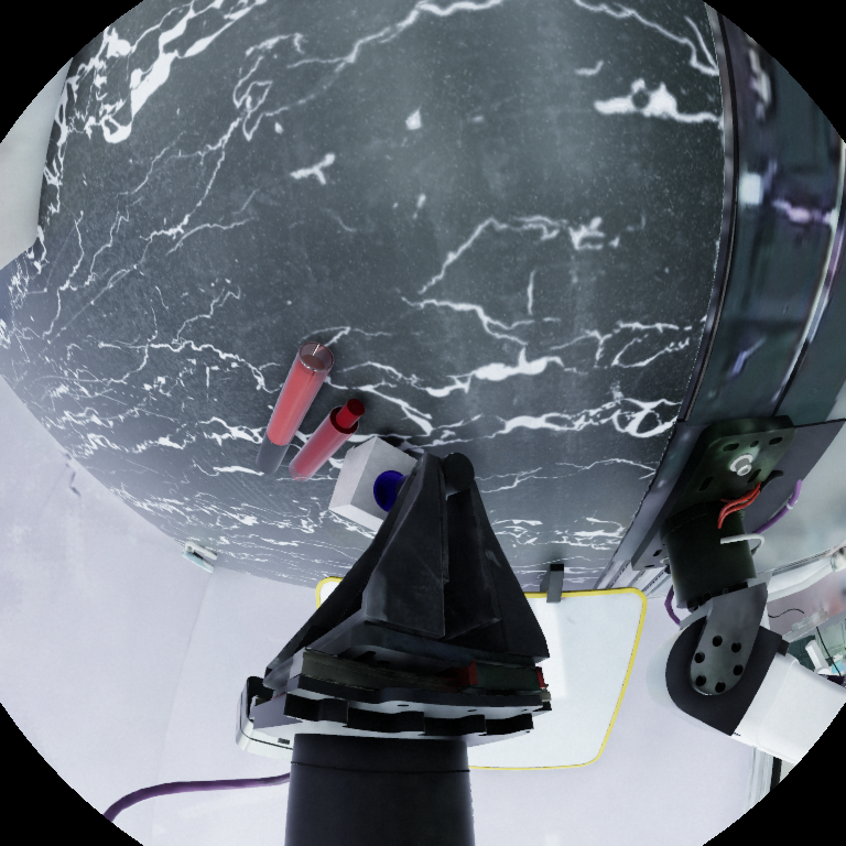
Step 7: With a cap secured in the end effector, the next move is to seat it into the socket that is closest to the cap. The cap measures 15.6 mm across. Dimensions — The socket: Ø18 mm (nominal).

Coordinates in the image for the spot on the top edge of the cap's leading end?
[404, 475]
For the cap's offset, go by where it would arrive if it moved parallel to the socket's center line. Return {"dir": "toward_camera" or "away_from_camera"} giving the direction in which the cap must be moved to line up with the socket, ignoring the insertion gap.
{"dir": "toward_camera"}
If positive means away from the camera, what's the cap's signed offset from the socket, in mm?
+8.2 mm
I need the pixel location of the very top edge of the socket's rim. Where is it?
[388, 473]
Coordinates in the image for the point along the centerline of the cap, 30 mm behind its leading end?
[446, 476]
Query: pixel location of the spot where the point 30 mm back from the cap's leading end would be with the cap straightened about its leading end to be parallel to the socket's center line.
[446, 481]
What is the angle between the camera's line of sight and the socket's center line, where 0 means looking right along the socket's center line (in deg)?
30 degrees
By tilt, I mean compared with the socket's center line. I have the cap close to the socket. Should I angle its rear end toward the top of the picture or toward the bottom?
Bottom
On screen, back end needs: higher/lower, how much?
Lower, 4°
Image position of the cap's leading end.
[409, 490]
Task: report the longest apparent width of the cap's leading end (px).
32 px
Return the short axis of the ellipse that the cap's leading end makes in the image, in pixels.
27 px
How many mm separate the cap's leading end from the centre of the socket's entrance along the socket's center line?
1.0 mm
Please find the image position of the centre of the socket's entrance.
[392, 491]
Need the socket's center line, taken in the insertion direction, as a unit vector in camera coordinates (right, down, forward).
[-0.55, 0.28, 0.78]
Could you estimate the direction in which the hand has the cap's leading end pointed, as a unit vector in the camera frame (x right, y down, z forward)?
[-0.54, 0.35, 0.76]
